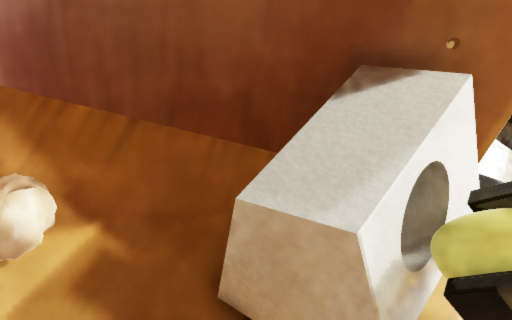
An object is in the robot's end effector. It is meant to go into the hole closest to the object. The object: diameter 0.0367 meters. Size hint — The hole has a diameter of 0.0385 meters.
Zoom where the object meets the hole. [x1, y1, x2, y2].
[252, 60, 512, 320]
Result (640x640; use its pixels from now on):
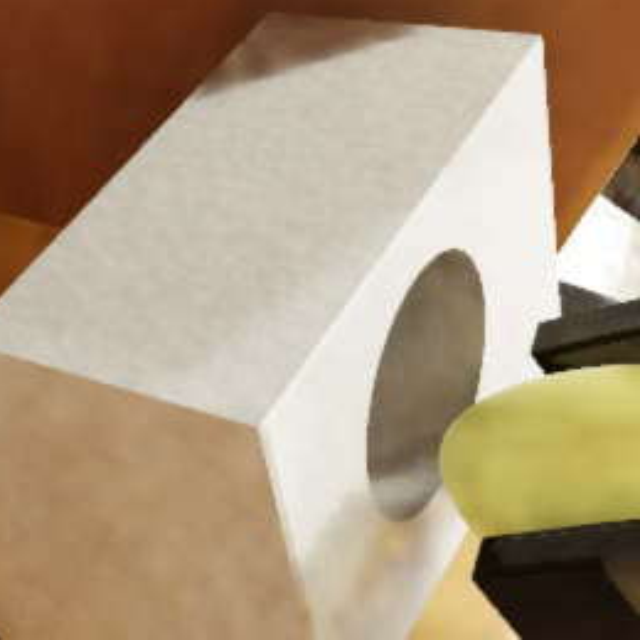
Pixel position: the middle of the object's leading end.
(443, 446)
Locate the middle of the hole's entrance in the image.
(429, 386)
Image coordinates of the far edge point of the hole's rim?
(475, 400)
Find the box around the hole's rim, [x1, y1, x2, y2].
[366, 248, 486, 522]
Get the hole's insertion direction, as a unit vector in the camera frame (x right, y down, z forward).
[-0.77, -0.18, 0.61]
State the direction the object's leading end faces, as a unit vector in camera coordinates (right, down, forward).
[-0.77, -0.17, 0.61]
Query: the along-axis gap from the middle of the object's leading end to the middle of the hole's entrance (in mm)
0.2 mm
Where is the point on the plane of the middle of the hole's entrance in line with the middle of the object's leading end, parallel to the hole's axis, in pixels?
(442, 446)
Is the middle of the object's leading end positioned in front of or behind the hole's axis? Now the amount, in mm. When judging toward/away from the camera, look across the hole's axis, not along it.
behind, 10.3 mm
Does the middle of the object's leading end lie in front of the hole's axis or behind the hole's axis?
behind
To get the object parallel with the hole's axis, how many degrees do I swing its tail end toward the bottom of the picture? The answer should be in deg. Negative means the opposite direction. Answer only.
0
